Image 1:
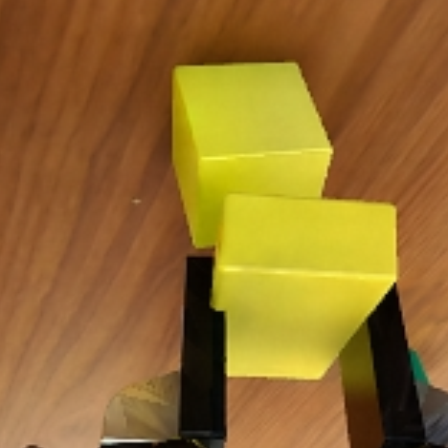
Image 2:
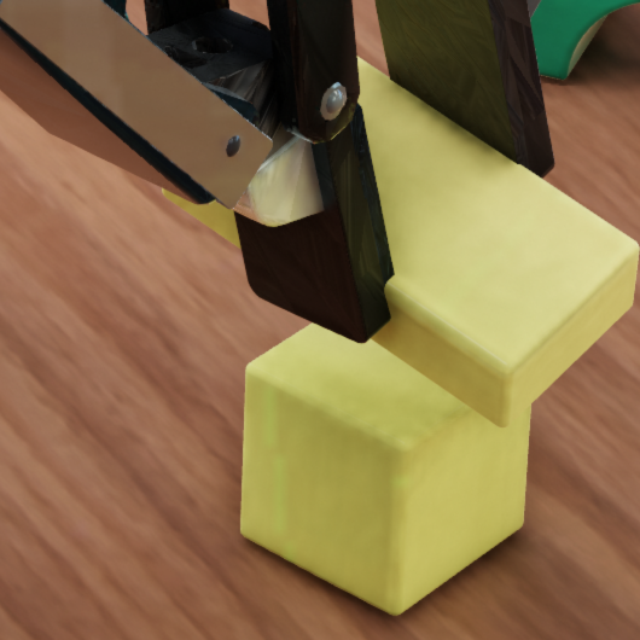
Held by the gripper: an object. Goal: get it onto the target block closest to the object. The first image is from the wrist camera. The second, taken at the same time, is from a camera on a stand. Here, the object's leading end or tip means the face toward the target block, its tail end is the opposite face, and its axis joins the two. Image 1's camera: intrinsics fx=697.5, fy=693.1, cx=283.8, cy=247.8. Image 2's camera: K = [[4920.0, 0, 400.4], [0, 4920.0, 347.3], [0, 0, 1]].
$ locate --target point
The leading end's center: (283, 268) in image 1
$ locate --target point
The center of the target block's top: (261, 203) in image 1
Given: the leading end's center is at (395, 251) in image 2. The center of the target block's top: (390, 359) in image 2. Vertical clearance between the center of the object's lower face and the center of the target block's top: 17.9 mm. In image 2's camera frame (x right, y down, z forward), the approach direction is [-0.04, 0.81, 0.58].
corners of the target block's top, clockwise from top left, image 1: (199, 160), (338, 149), (311, 237), (192, 251)
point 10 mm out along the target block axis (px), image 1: (272, 238)
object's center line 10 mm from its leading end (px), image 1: (283, 314)
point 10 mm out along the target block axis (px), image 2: (393, 300)
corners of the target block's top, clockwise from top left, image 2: (240, 361), (376, 274), (539, 357), (405, 449)
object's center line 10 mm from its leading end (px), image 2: (400, 205)
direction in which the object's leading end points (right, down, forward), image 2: [-0.06, 0.60, 0.80]
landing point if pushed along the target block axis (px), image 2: (390, 358)
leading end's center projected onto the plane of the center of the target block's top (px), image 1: (262, 202)
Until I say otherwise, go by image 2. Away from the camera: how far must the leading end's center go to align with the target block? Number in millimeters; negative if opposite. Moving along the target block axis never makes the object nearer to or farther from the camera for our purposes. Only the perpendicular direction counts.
-0.2
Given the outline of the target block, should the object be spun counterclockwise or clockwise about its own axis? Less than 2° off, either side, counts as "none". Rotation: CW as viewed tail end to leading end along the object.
none
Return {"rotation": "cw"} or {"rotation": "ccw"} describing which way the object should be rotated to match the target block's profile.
{"rotation": "cw"}
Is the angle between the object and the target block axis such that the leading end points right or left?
left
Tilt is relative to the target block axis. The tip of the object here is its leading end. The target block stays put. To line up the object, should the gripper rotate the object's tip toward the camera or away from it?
Rotate the tip 17° toward the camera.
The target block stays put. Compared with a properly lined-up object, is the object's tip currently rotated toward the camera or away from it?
The tip is rotated 17° away from the camera.
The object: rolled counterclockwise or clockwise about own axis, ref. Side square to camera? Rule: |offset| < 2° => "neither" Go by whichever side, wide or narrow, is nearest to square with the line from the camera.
clockwise
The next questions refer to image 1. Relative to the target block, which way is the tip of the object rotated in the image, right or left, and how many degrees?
Right, 16 degrees
